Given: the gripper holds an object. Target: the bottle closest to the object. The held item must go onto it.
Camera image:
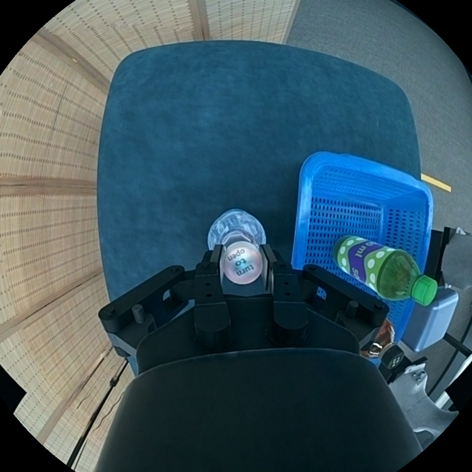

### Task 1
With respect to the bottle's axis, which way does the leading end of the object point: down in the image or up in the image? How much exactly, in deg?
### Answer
Down, 2 deg
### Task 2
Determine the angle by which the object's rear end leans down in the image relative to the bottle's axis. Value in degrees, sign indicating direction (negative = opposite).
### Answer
-2
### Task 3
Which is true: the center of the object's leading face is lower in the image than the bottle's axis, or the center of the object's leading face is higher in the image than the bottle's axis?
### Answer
Lower
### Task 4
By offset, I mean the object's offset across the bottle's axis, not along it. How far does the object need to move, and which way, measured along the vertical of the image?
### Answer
6.7 mm toward the top
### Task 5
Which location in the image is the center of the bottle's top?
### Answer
(237, 250)
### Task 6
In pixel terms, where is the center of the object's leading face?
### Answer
(241, 260)
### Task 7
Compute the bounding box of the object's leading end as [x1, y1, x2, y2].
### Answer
[222, 241, 261, 278]
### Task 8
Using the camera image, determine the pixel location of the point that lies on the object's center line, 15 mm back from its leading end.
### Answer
(242, 265)
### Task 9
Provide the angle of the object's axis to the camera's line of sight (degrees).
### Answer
15 deg
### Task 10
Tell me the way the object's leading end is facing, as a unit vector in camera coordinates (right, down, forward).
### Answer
[-0.01, -0.13, 0.99]
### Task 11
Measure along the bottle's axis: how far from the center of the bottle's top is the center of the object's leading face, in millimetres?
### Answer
Can't tell exactly when looking along the axis: roughly 0 to 14 mm. A side view would settle it.
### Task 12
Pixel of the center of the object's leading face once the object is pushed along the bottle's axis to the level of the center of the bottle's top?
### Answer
(241, 258)
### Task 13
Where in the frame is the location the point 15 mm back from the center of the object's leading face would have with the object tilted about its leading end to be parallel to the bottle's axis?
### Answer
(242, 265)
